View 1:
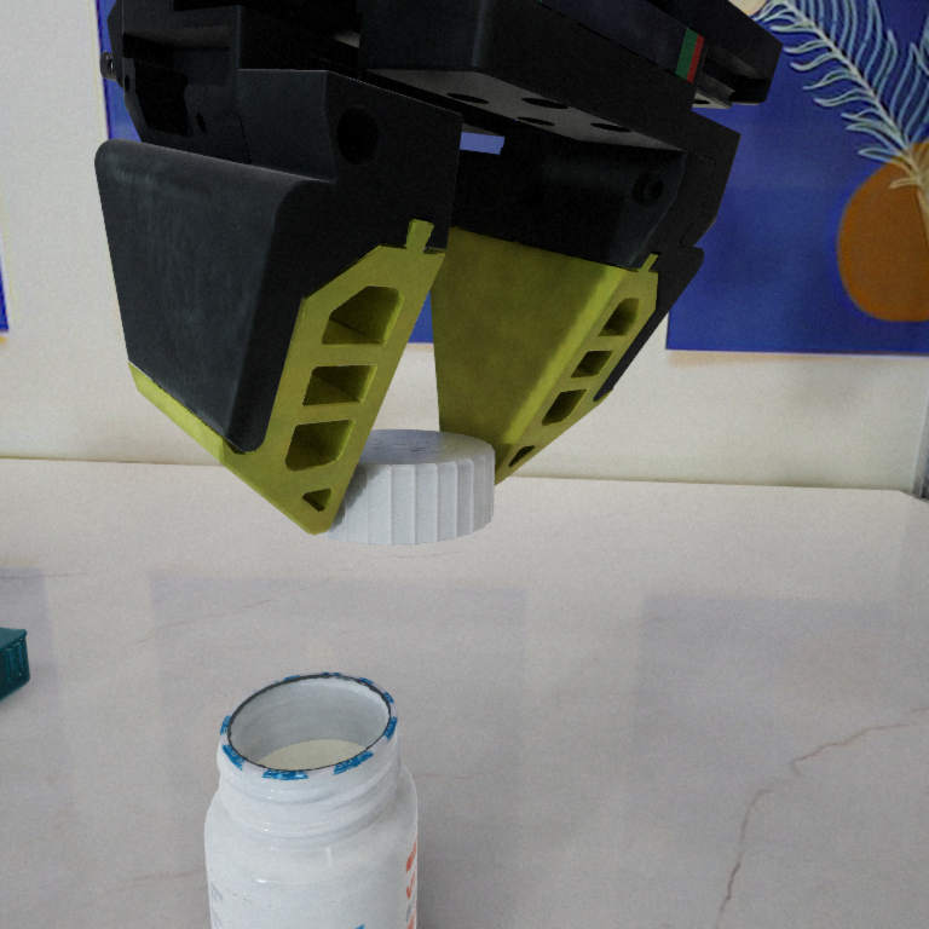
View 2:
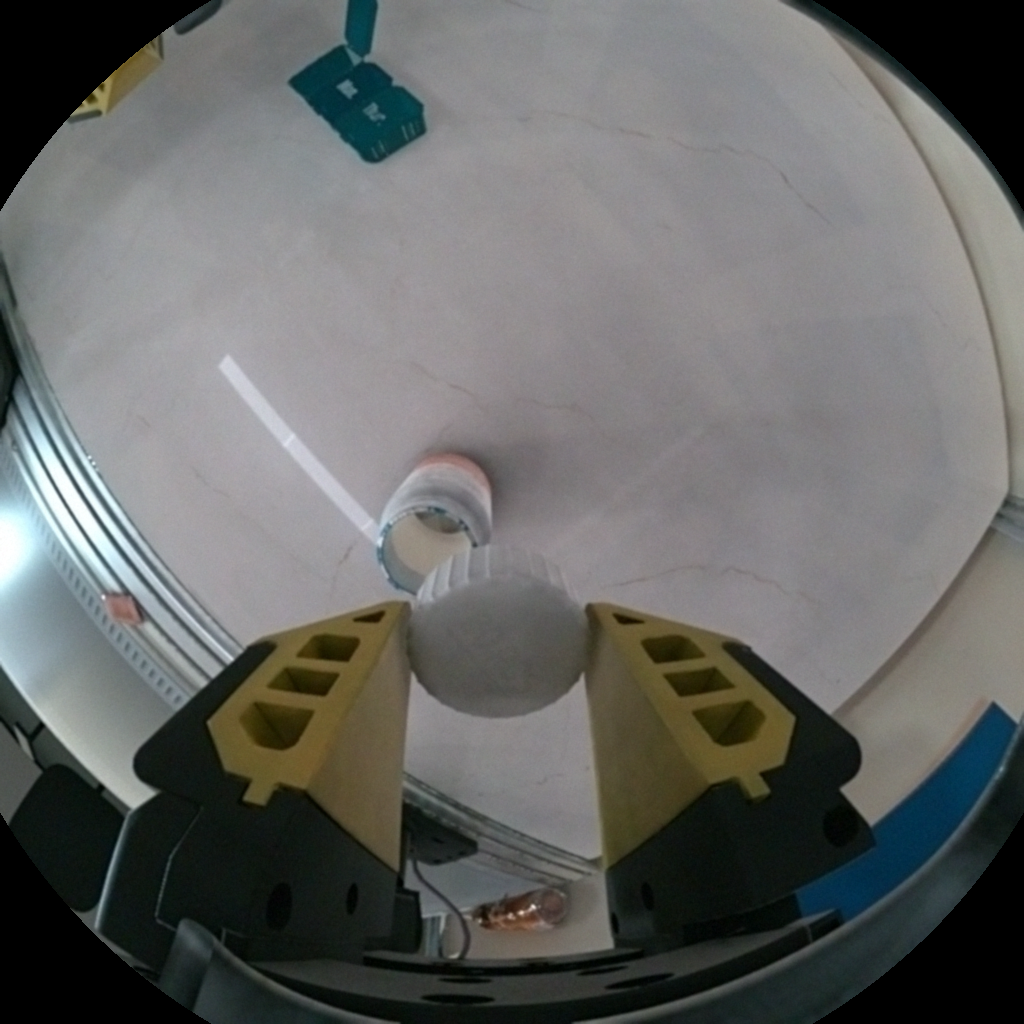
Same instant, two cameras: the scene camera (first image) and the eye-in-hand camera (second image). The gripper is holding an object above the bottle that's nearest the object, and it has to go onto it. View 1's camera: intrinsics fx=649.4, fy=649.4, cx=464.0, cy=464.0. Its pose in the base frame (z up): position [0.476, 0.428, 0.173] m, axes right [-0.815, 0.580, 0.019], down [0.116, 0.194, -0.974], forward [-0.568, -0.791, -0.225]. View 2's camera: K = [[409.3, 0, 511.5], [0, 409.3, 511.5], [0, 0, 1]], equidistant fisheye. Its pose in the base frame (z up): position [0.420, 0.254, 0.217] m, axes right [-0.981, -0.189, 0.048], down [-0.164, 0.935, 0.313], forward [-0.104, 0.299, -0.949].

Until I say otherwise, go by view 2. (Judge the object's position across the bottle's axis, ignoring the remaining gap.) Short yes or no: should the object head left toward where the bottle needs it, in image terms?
Yes
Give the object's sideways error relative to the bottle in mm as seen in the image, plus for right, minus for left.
+23 mm
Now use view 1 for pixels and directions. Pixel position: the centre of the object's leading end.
(396, 513)
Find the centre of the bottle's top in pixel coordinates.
(311, 716)
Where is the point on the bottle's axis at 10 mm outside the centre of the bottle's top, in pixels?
(309, 672)
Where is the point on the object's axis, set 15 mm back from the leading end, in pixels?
(396, 445)
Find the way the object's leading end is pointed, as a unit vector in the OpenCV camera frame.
[-0.02, 0.98, 0.22]
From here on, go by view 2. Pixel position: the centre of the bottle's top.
(427, 556)
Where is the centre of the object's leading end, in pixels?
(497, 620)
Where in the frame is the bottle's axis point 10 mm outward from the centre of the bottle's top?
(423, 569)
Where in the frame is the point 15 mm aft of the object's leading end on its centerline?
(499, 657)
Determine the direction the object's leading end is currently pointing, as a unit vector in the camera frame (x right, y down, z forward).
[-0.06, -0.31, 0.95]
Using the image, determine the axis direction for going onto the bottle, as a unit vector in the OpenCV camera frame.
[-0.05, -0.31, 0.95]
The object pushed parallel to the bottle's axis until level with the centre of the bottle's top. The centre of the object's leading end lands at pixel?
(495, 556)
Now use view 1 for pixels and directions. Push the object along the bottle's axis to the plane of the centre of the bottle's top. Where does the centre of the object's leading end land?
(397, 674)
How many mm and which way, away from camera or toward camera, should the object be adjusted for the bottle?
14 mm toward the camera.
